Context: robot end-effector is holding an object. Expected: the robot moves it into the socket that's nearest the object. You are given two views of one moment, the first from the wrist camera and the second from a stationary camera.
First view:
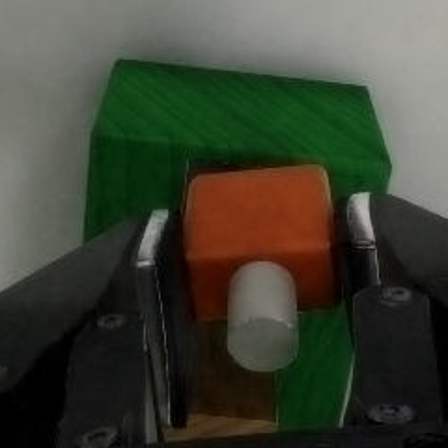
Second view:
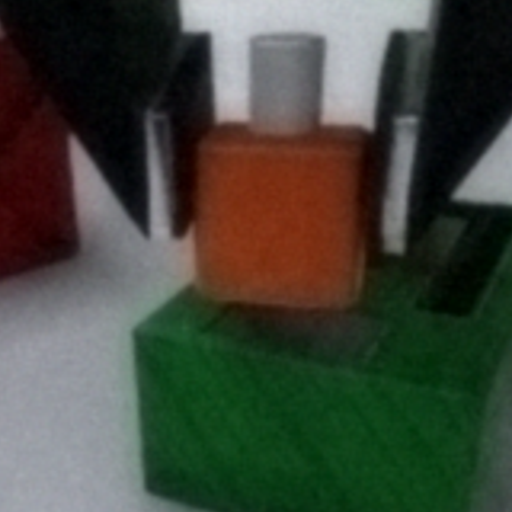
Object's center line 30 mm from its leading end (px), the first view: (262, 315)
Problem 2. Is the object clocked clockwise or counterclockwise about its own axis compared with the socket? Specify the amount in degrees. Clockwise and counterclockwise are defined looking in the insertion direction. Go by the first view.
Counterclockwise, 14 degrees
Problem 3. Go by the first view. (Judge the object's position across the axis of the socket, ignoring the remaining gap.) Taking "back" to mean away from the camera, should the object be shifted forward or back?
back
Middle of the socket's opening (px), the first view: (251, 205)
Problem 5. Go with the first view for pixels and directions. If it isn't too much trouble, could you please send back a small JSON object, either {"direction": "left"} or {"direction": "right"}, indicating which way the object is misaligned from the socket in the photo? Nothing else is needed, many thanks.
{"direction": "right"}
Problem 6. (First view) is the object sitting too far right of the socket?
yes
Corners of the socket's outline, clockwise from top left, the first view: (186, 159), (327, 174), (314, 249), (177, 235)
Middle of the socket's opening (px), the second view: (298, 324)
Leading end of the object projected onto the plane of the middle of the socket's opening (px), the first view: (259, 171)
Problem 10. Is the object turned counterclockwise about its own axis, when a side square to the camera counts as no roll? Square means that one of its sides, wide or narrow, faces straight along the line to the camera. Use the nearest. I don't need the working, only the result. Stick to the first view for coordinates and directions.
Yes
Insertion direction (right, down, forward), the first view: [0.00, -0.33, 0.94]
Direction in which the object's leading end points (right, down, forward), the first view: [0.01, -0.35, 0.94]
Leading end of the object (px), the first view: (260, 197)
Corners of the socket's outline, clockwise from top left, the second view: (203, 330), (245, 292), (393, 317), (363, 361)
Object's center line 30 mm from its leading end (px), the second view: (285, 84)
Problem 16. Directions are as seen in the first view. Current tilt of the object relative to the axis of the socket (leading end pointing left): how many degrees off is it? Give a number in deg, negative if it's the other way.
-1
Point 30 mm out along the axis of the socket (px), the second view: (304, 138)
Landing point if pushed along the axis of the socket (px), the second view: (278, 342)
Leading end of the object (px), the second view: (278, 290)
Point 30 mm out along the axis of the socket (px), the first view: (253, 312)
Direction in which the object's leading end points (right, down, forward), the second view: [0.03, 0.88, 0.47]
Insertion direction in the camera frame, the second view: [0.05, 0.88, 0.48]
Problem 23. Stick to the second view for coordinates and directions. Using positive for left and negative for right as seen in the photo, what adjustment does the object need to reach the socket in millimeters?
-3 mm
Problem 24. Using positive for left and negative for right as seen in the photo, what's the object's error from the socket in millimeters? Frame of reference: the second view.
+3 mm
